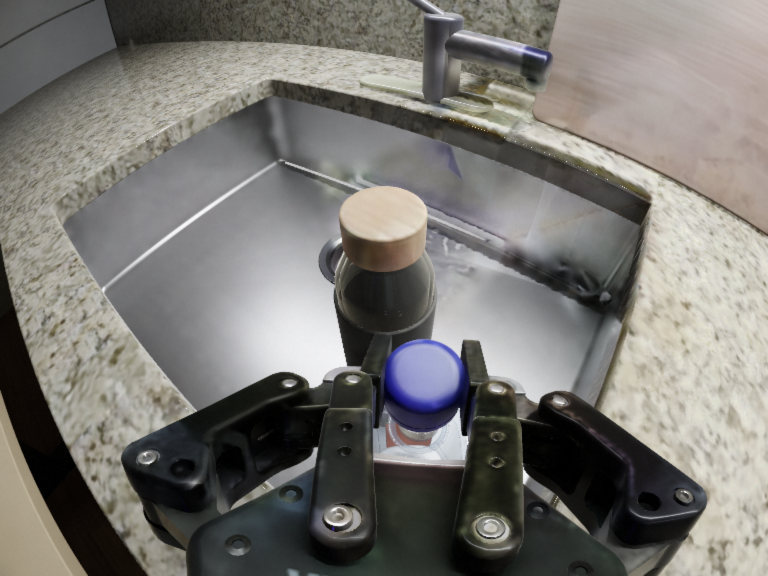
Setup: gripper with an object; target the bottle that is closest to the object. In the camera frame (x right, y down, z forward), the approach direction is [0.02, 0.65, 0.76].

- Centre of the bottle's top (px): (421, 411)
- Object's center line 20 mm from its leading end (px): (424, 374)
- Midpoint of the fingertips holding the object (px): (424, 359)
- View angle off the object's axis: 23°
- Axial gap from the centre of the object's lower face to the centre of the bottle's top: 35 mm
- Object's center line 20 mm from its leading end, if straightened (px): (425, 373)
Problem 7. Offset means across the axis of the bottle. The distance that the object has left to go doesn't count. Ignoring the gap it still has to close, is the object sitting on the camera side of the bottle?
Yes
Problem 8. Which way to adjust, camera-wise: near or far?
Far.
